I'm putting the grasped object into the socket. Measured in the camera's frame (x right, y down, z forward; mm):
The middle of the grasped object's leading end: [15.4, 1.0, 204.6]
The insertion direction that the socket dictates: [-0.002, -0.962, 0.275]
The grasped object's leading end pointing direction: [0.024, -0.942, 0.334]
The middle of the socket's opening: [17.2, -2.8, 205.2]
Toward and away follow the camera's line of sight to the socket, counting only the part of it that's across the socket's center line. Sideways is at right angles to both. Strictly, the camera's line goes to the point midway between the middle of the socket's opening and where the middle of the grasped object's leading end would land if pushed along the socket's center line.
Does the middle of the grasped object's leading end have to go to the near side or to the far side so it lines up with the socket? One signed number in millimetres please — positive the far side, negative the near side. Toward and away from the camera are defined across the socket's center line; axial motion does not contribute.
-0.3
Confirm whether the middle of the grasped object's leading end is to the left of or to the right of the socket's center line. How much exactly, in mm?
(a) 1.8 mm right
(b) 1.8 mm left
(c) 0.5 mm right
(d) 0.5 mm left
b
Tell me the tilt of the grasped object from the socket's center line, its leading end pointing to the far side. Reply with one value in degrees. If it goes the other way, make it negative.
3.7
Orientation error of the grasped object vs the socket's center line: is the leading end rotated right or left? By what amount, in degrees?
right, 1.1°
